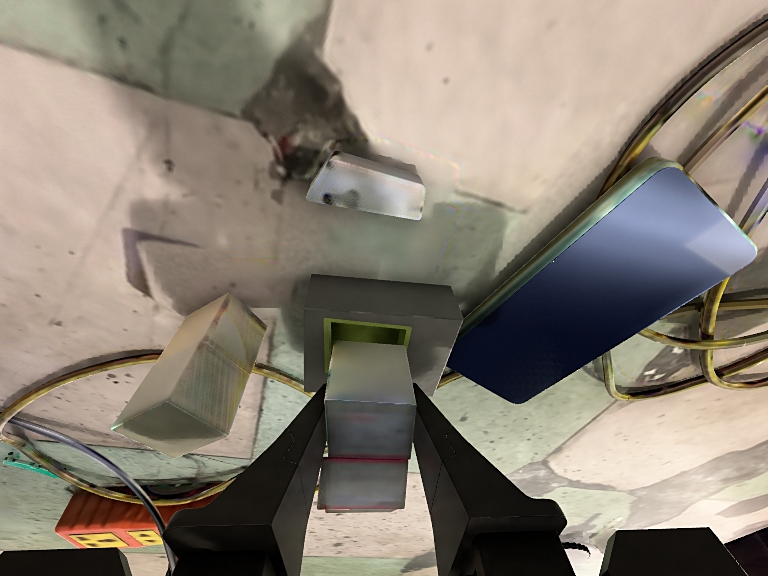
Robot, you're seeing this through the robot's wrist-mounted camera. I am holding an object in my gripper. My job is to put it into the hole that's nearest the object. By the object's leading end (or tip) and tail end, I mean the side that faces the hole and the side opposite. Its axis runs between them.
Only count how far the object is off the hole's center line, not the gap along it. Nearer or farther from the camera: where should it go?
nearer
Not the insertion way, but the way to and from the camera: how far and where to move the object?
2 mm closer to the camera
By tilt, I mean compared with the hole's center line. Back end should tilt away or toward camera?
away
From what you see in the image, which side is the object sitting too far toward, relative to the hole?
The right
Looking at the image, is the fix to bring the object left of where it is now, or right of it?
The fix is to bring it left.
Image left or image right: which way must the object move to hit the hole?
Image left
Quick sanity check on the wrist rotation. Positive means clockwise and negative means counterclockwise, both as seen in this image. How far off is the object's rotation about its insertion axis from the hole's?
-3°
